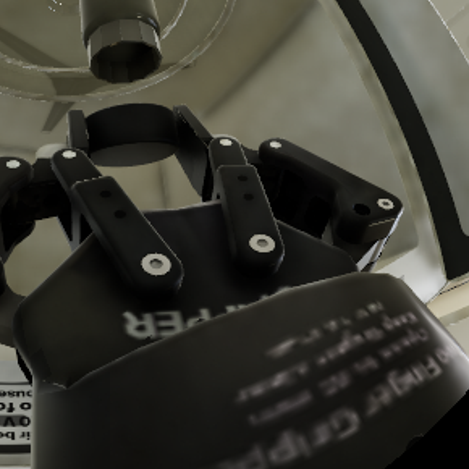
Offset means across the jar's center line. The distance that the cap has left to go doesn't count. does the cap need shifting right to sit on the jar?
yes

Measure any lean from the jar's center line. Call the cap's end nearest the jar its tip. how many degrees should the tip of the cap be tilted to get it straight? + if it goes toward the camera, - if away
-6°

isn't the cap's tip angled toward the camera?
yes
